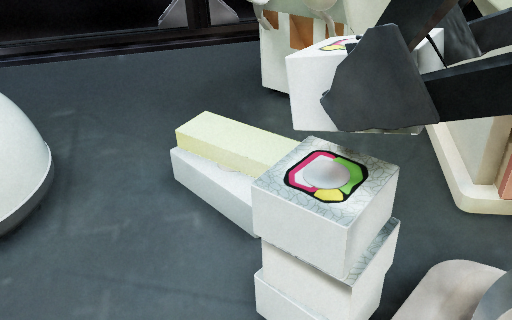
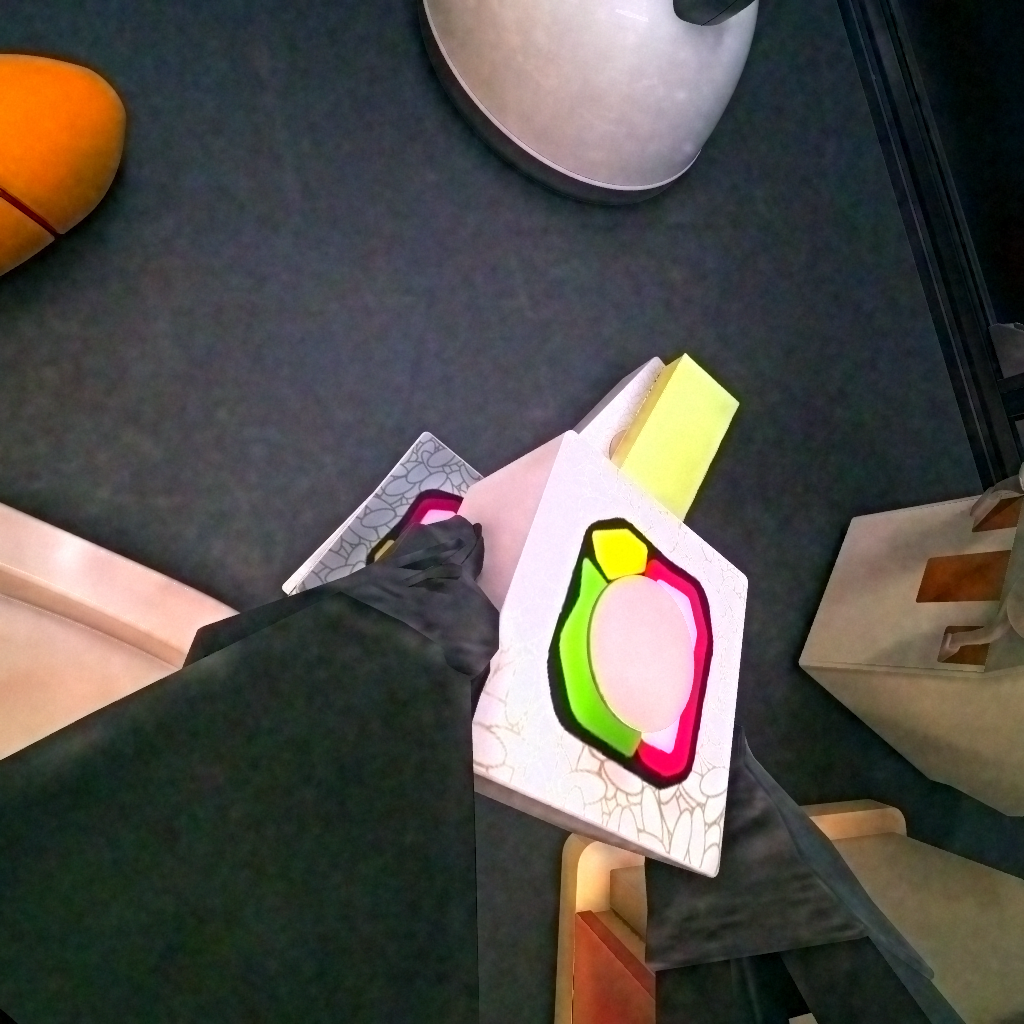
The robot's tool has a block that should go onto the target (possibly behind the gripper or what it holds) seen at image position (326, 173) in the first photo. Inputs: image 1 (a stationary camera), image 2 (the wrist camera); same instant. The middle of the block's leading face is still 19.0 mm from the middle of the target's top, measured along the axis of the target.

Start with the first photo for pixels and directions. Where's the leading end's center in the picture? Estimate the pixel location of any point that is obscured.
(370,115)
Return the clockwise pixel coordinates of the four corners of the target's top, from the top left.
(248,182), (310,133), (401,164), (348,227)
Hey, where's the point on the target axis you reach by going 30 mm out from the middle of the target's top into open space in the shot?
(331,93)
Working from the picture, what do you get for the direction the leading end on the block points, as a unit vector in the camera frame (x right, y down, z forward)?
[0.15, 0.92, 0.35]
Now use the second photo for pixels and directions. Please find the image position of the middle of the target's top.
(449,568)
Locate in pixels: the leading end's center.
(519,653)
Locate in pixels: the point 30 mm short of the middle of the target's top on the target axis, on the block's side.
(512,553)
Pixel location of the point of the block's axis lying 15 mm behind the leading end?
(590,647)
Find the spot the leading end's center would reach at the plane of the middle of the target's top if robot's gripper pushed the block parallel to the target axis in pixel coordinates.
(478,644)
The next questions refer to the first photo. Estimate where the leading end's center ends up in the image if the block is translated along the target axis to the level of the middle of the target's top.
(364,163)
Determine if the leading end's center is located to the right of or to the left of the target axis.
right
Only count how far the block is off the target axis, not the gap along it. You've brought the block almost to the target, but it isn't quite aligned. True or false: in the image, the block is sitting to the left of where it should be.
False
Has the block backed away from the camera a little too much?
Yes
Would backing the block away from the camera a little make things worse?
Yes
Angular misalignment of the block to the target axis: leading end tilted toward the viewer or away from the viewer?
toward
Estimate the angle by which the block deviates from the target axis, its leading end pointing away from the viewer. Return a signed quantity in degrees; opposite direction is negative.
-12.2
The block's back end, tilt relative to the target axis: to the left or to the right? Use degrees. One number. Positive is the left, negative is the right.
9.0
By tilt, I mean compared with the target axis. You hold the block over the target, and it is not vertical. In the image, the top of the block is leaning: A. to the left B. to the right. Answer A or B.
A
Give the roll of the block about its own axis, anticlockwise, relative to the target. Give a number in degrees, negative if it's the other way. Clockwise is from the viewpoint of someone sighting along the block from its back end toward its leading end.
8.2
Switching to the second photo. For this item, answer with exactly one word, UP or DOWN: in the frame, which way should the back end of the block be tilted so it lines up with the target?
DOWN
